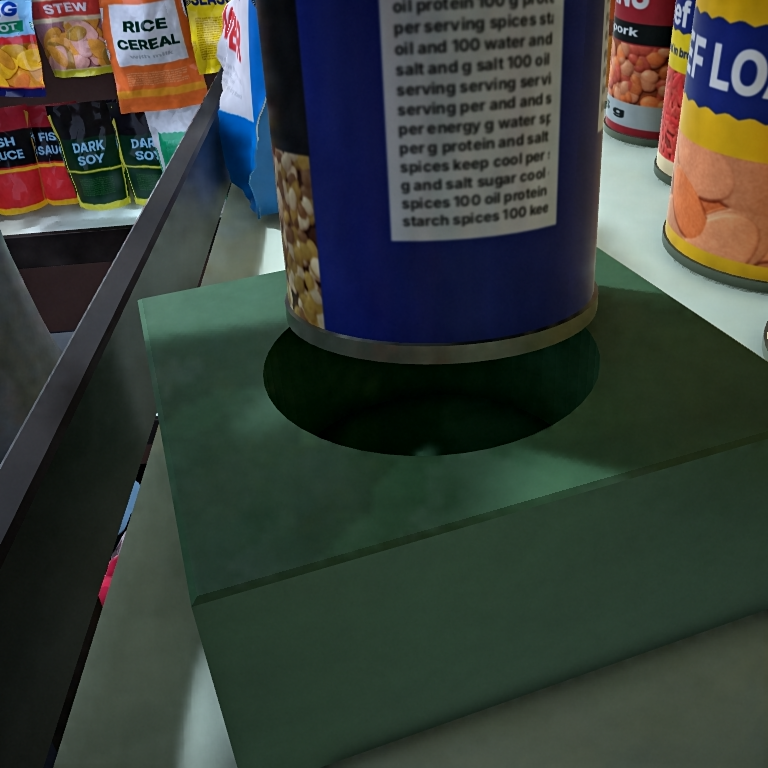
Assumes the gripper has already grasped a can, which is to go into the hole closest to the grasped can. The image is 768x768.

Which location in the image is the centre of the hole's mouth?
(428, 353)
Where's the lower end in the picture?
(439, 302)
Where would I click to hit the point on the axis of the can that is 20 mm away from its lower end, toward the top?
(436, 186)
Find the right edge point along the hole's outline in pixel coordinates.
(597, 346)
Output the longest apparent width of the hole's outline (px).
336 px
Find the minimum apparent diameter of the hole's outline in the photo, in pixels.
174 px
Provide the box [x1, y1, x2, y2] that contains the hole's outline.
[264, 281, 600, 455]
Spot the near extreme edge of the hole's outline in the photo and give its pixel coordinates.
(431, 455)
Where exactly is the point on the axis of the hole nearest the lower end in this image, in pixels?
(427, 326)
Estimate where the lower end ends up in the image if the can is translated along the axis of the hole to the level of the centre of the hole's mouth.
(440, 328)
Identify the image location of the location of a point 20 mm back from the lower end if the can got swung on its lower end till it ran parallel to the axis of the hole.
(435, 190)
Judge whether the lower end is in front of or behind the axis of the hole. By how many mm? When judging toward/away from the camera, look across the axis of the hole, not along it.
Behind, 8.5 mm
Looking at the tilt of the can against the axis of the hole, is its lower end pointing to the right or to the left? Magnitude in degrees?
Left, 1°
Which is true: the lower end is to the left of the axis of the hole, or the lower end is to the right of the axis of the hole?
Right
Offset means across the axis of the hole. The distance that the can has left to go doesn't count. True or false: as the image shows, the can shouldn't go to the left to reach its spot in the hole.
False
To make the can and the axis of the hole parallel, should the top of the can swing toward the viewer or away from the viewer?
Toward
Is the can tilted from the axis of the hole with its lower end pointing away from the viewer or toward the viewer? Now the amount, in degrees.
Toward, 8°
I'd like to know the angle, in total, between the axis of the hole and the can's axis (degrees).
8°
